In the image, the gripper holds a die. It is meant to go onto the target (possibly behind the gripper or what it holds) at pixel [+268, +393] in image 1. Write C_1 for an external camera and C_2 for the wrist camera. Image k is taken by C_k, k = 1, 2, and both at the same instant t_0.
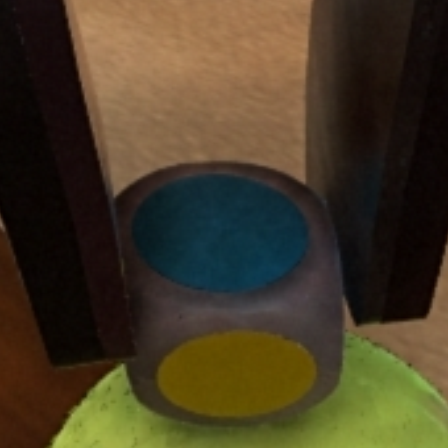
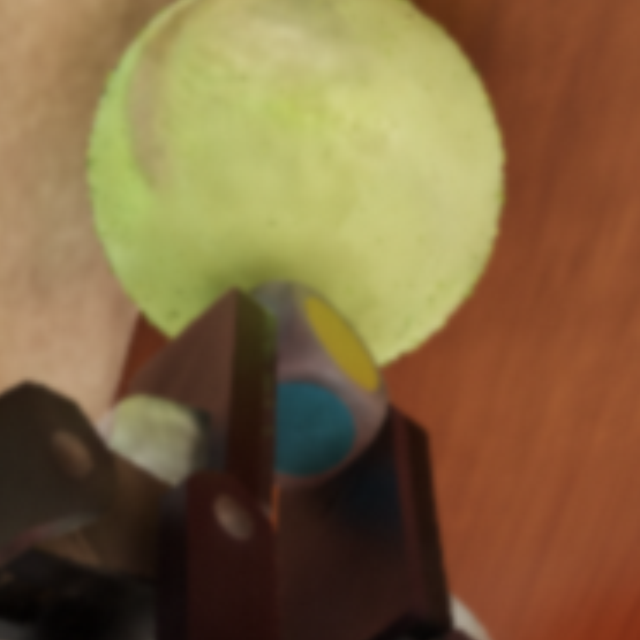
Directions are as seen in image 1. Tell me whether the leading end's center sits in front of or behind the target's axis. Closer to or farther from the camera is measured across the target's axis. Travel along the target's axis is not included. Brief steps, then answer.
Image 1: leading end at (232, 356), target at (268, 393)
Image 2: leading end at (282, 343), target at (282, 301)
Let g be the gap along the axis, d the offset away from image 1's camera, and s the offset to the right in image 1
s ≈ -3.8 mm
In image 1 it looks 4.0 mm out along the axis: 0.66 g + 0.75 d + 0.03 s = 4.0
In image 2 it looks 0.5 mm across the axis (right is positive): -0.76 d - 0.65 s = 0.5
Solving: g = 3.3 mm, d = 2.6 mm
Answer: behind

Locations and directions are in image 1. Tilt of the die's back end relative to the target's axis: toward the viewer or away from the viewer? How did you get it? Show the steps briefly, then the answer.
If it were straight, the die would be seen about 44° from end-on
It's seen about 36° from end-on
Its back end leans 44 - 36 = 8° toward the viewer, so its leading end points away from the viewer
Answer: toward

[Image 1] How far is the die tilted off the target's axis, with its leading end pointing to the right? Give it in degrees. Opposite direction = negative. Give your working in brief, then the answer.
Leading end at (232, 356)
10 mm back along its center line: (230, 295)
If it were straight, that would be at (228, 285)
The difference has a component of 1.5 px to the right
At about 10.26 px/mm, that's 1.5 / 10.26 = 0.1 mm
Its back end leans asin(0.1 / 10) = 1° that way, so its leading end points to the left
Answer: -1
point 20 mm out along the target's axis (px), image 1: (268, 246)
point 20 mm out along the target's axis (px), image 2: (273, 399)
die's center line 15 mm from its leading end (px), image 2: (287, 408)
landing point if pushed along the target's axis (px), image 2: (283, 328)
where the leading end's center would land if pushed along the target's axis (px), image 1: (233, 375)
